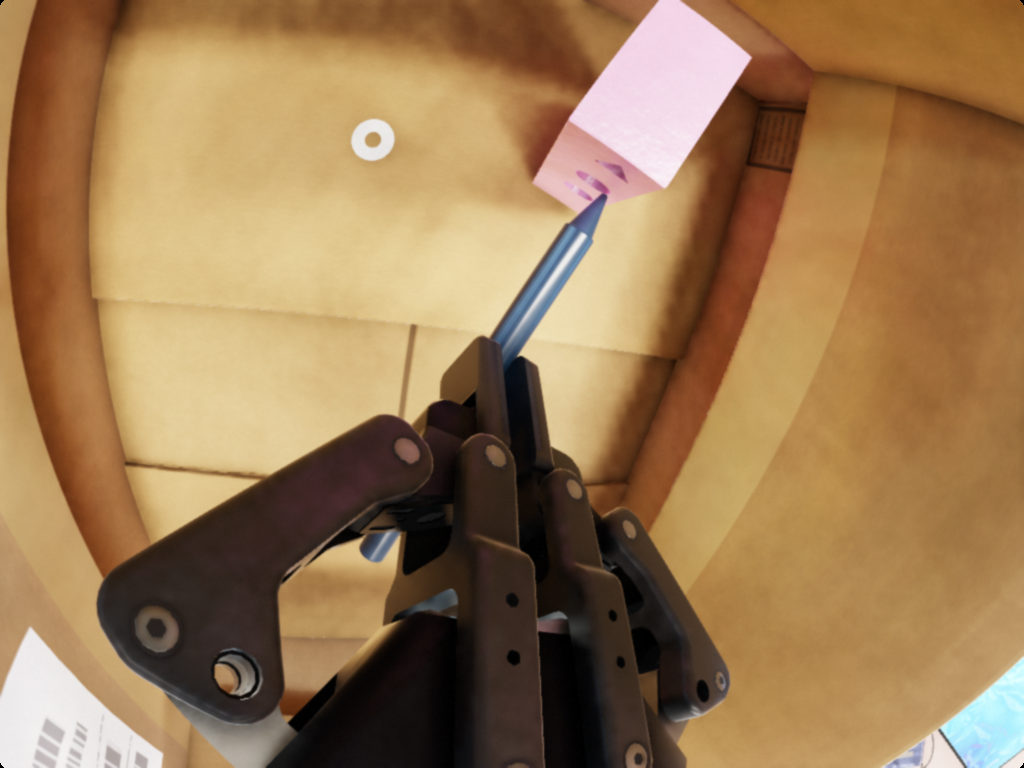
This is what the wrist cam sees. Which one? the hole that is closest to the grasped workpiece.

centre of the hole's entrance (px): (593, 182)
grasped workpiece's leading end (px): (605, 194)
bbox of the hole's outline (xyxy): [575, 170, 610, 194]
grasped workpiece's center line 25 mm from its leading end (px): (559, 262)
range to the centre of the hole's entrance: 14.0 cm
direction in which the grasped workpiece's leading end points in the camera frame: [0.55, -0.82, -0.17]
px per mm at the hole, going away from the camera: 0.7
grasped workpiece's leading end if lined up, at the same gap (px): (588, 188)
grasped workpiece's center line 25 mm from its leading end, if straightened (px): (558, 263)
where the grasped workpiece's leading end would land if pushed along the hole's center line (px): (609, 188)

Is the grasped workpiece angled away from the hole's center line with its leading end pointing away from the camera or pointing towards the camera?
away

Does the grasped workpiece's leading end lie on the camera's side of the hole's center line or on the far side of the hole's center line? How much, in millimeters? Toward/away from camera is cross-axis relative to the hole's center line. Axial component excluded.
6.0 mm to the camera's side

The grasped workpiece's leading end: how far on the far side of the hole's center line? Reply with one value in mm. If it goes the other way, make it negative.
-6.0
